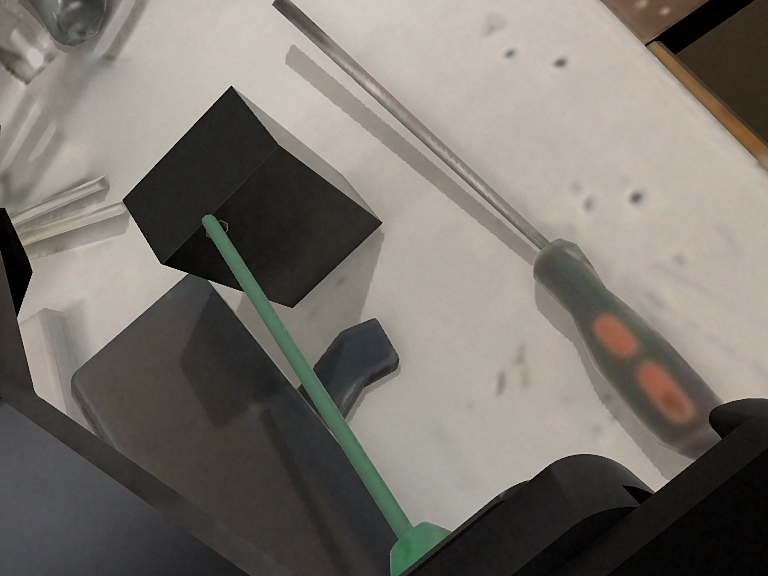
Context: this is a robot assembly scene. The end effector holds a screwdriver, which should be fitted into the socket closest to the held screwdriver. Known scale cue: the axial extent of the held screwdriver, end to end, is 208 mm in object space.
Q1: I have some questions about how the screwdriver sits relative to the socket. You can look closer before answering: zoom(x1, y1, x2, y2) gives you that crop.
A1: zoom(160, 170, 260, 270)
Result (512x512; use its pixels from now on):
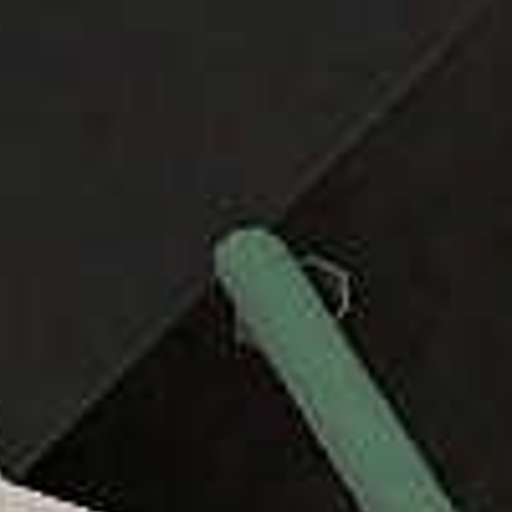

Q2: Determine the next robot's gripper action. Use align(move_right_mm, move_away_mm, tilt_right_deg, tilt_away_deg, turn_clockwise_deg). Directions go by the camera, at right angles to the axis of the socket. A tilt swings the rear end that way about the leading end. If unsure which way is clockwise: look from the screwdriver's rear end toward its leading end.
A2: align(0.6, 9.8, 1, 11, 0)

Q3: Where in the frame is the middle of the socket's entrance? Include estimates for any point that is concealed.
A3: [294, 306]

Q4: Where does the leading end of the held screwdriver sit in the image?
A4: [250, 256]

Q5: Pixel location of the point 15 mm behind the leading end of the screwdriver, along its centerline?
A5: [336, 394]

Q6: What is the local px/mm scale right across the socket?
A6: 14.8

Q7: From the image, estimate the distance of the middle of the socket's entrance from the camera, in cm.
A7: 23.2 cm

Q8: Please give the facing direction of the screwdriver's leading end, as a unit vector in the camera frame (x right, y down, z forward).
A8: [-0.52, -0.64, 0.57]

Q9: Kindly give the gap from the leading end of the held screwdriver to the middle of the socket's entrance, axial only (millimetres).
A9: 2.1 mm

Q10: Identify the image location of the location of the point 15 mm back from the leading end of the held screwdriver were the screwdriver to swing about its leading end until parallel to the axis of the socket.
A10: [357, 415]

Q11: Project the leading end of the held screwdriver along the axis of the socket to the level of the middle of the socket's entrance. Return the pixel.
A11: [235, 234]

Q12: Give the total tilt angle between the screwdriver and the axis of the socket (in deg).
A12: 11 degrees
